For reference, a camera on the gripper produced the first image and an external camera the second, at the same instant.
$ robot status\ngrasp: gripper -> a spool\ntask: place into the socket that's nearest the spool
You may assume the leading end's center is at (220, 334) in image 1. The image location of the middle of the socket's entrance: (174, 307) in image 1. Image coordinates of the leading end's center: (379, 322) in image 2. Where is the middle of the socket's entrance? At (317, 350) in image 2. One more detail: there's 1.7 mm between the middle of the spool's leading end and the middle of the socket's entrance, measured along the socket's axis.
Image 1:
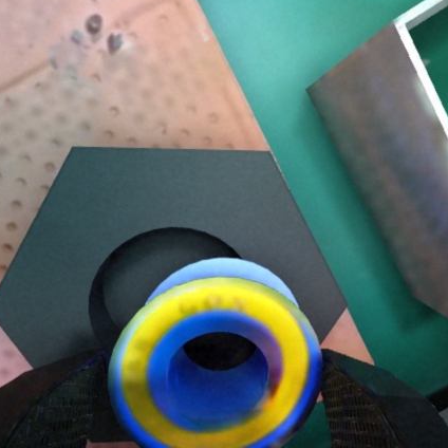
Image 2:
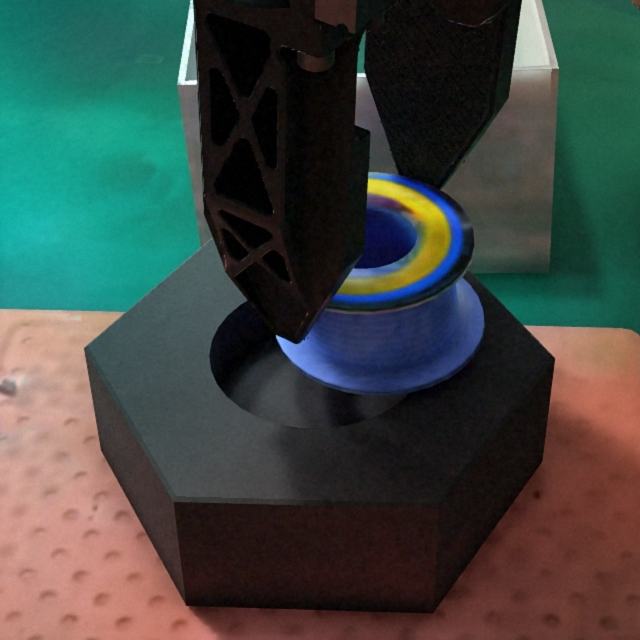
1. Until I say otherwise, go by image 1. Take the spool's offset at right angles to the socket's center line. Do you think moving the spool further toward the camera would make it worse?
No

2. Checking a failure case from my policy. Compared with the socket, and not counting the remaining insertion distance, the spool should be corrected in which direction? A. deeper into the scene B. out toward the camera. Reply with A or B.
B

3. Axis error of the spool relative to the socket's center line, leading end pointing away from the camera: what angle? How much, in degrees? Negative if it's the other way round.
+1

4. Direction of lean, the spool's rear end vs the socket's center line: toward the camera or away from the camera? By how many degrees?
1° toward

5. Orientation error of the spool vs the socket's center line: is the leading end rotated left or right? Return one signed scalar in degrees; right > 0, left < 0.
0

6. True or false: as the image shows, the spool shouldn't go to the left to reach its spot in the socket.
False

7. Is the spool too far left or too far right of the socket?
right

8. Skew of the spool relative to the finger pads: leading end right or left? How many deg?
2° left
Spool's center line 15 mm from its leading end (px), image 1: (223, 368)
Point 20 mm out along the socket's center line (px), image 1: (166, 350)
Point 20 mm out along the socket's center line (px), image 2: (315, 272)
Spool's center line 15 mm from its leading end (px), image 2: (378, 264)
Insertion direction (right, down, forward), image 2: [0.02, 0.77, 0.64]
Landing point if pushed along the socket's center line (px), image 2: (379, 329)
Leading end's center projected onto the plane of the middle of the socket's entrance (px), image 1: (220, 331)
